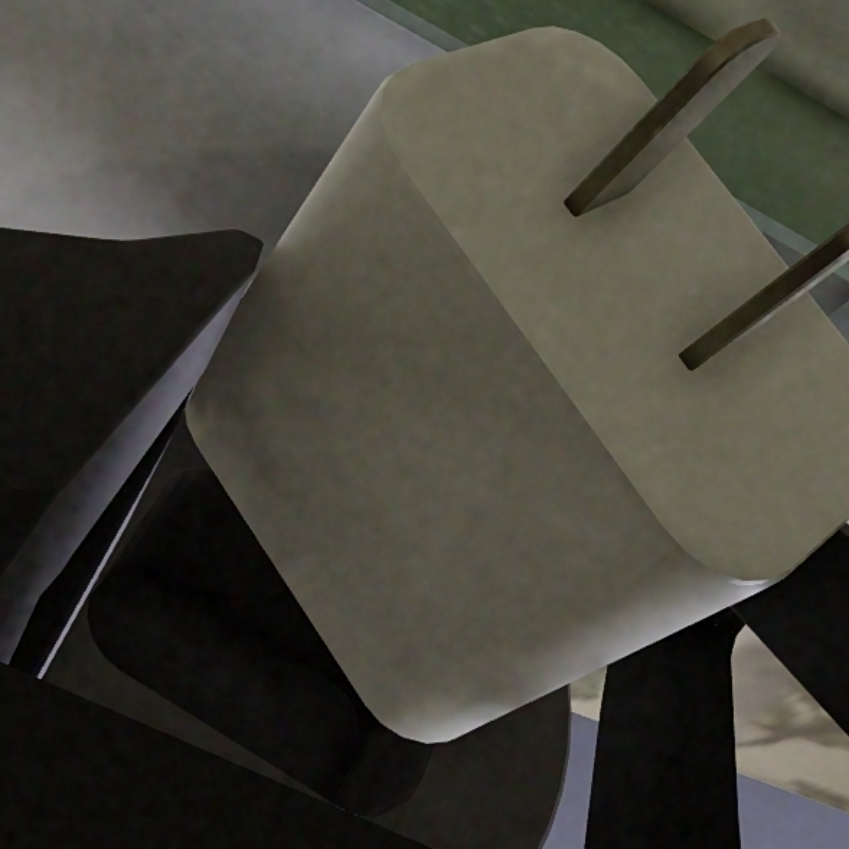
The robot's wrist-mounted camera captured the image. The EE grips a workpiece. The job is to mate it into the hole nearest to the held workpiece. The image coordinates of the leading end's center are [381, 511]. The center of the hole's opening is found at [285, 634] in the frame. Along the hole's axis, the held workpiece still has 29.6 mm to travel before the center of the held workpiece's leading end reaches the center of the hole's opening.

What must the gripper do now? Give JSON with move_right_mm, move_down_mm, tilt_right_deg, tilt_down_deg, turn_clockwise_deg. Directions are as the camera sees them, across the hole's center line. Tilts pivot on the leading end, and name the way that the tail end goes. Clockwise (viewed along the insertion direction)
{"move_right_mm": 1.7, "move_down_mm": 1.4, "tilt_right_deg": -1, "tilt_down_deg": -2, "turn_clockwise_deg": -27}
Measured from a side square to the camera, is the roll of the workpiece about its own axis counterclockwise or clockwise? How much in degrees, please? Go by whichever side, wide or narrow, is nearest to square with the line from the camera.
8.7 degrees clockwise
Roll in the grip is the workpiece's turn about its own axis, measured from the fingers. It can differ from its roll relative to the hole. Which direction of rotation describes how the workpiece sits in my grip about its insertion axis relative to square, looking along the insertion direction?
Clockwise
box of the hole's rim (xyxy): [89, 470, 459, 816]
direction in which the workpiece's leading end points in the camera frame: [-0.42, 0.46, 0.79]
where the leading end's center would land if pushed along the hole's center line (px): [272, 620]
